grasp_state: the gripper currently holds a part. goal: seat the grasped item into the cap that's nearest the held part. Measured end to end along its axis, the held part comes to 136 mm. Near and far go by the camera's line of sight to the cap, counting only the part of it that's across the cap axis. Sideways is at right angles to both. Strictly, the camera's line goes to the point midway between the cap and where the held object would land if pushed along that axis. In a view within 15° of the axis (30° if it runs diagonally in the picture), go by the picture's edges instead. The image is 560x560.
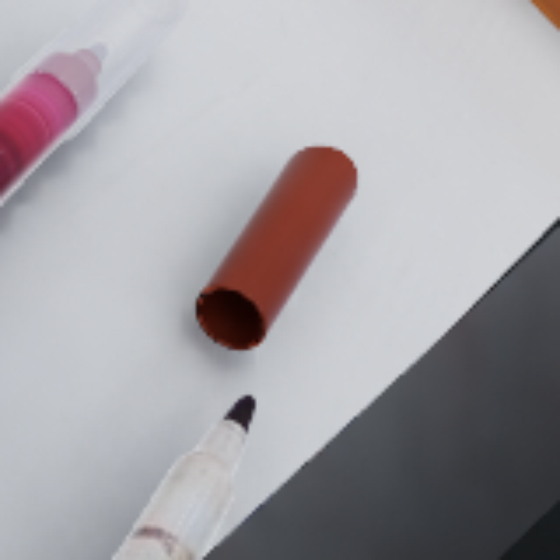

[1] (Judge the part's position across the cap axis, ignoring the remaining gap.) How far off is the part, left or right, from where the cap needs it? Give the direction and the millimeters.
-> 7.8 mm right
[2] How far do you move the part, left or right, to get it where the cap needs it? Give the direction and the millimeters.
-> 7.8 mm left
